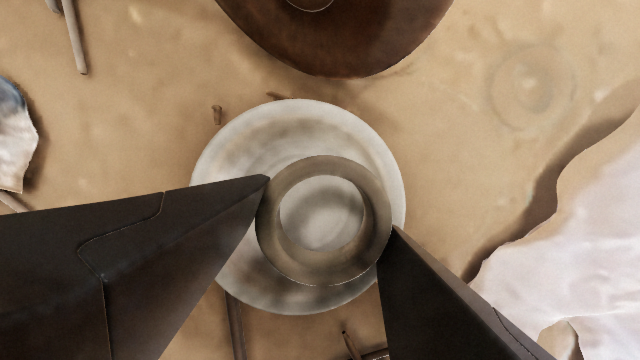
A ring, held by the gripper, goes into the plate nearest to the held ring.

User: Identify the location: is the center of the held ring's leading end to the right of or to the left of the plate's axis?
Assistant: right
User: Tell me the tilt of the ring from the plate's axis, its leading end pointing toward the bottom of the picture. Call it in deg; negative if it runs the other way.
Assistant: -7
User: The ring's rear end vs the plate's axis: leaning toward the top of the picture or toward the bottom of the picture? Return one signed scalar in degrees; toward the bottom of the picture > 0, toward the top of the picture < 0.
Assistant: 7
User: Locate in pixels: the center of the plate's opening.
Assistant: (300, 209)
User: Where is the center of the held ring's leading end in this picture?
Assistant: (322, 212)
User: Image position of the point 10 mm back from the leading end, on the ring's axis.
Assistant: (324, 221)
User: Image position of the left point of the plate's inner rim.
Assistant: (193, 210)
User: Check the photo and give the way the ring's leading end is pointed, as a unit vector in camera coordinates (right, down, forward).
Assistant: [-0.06, -0.16, 0.98]
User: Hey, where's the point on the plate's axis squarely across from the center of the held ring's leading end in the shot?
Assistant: (299, 213)
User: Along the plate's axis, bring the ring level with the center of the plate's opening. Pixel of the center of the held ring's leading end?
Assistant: (320, 207)
